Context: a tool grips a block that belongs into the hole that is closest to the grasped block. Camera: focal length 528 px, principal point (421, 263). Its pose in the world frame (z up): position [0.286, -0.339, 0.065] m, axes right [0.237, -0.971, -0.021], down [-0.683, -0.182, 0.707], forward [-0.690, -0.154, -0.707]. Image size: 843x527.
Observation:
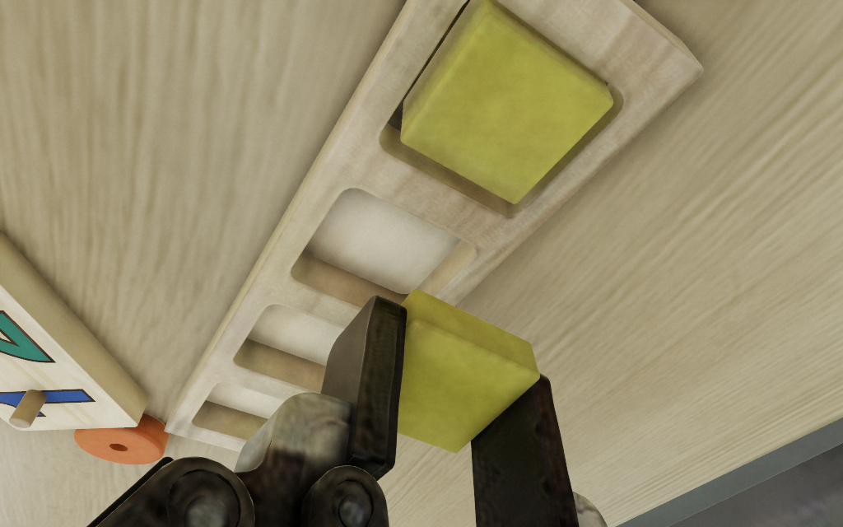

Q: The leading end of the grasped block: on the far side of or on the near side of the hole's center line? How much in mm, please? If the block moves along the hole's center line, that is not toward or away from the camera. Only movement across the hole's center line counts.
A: Near side, 1 mm
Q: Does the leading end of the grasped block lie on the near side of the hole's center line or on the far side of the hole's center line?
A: Near side
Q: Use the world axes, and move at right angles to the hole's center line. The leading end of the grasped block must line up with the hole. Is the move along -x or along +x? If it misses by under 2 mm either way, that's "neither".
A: -x
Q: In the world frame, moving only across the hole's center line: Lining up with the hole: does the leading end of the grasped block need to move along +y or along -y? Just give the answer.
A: +y
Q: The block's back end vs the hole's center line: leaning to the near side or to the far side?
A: Near side
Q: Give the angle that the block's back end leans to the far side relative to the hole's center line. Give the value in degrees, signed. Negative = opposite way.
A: -9
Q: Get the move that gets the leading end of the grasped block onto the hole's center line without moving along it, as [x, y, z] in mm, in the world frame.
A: [-3.9, 14.3, 0.0]
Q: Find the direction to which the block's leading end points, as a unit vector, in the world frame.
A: [-0.16, 0.02, -0.99]
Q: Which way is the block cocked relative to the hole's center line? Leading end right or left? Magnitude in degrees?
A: Left, 3°
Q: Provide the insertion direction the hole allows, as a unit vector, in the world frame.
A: [0.00, 0.00, -1.00]
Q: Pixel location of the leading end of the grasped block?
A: (435, 358)
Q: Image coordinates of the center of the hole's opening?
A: (380, 264)
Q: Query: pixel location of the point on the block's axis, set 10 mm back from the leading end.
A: (438, 393)
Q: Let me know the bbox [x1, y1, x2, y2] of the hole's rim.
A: [284, 182, 482, 326]
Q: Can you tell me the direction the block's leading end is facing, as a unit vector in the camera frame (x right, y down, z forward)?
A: [-0.03, -0.59, 0.81]
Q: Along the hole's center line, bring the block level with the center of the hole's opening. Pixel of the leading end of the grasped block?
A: (435, 264)
